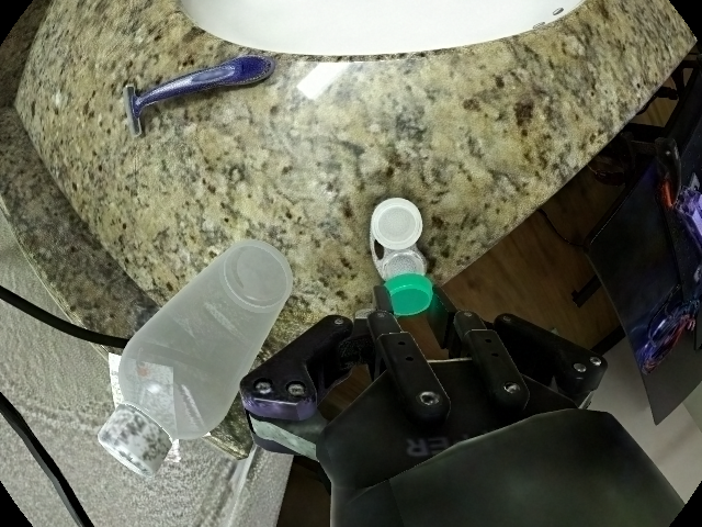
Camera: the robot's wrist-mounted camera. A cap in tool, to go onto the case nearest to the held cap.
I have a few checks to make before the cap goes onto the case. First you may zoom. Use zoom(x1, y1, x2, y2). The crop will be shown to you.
zoom(340, 200, 460, 320)
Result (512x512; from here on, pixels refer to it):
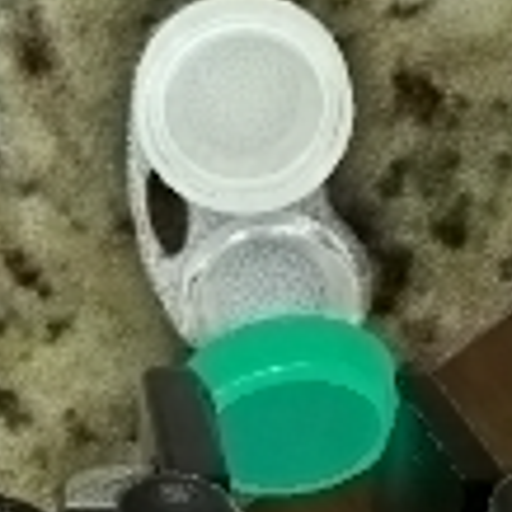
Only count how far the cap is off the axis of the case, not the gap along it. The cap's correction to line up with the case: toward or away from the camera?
Toward
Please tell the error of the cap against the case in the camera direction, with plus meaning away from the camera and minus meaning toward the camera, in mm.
+3.8 mm
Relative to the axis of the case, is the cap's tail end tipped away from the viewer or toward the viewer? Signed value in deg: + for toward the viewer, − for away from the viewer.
-20
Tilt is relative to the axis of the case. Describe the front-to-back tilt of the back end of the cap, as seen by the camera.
Leaning away from the camera
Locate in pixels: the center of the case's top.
(273, 309)
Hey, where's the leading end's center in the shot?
(285, 388)
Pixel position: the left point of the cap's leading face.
(176, 404)
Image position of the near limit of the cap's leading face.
(274, 315)
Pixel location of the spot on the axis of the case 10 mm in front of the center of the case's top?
(278, 341)
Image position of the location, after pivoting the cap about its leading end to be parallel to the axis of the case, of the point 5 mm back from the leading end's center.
(288, 407)
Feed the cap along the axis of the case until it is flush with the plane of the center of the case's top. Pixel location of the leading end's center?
(276, 331)
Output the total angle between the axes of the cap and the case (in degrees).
20°
